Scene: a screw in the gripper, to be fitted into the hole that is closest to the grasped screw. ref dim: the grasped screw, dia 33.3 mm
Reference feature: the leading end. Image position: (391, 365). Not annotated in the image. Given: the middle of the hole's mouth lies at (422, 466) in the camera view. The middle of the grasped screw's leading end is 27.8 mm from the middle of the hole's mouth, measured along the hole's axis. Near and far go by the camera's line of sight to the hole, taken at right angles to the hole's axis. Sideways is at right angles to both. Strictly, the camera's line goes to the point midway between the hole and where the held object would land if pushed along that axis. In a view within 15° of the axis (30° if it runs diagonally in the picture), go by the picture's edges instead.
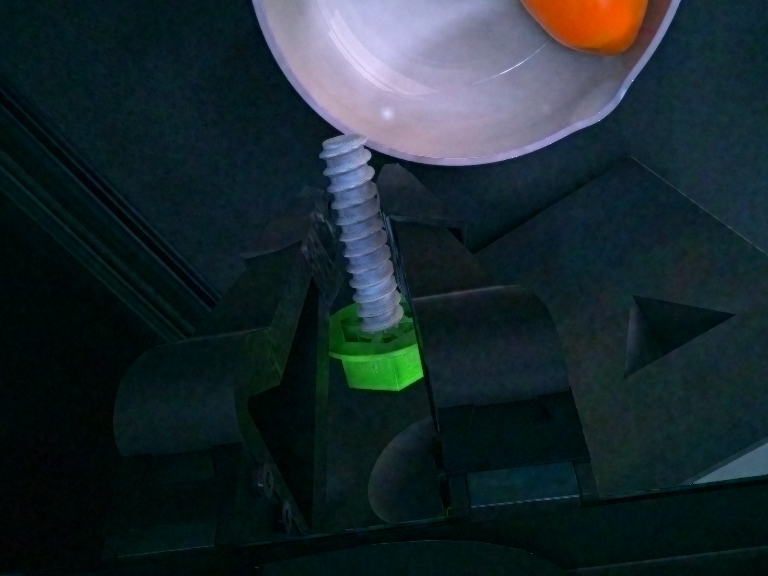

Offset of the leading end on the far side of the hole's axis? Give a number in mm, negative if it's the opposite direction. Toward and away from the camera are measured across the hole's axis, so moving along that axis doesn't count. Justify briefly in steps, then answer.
Leading end at (391, 365), hole at (422, 466)
Gap along the axis ≈ 27.8 mm
Pushed straight in, it lands at (444, 431)
Its miss has a component of 12.3 px further from the camera
Scale that way ≈ 2.42 px/mm
Offset = 12.3 / 2.42 = 5.1 mm
Answer: +5.1
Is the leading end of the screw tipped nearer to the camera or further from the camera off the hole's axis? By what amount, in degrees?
0°
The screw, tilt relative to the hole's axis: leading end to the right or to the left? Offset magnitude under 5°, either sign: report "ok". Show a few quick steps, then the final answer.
Leading end at (391, 365)
50 mm back along its center line: (350, 179)
If it were straight, that would be at (275, 220)
The difference has a component of 84.8 px to the right
At about 4.36 px/mm, that's 84.8 / 4.36 = 19.4 mm
Its back end leans asin(19.4 / 50) = 23° that way, so its leading end points to the left
Answer: left
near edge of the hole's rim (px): (451, 504)
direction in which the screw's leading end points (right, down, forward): [0.19, 0.90, 0.39]
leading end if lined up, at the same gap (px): (366, 401)
